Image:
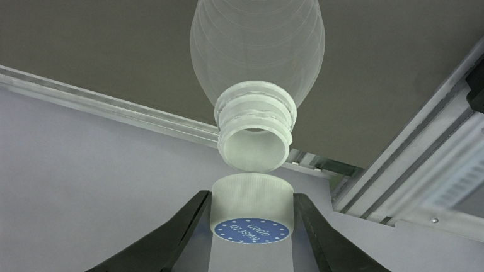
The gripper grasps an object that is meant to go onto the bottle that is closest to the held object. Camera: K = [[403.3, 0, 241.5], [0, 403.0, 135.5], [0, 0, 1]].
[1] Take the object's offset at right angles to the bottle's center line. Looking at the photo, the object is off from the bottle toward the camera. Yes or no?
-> No

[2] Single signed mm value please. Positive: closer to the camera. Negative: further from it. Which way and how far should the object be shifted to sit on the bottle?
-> 15

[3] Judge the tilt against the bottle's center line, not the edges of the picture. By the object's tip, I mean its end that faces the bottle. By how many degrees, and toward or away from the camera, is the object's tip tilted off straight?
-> 13.9 degrees, toward the camera.
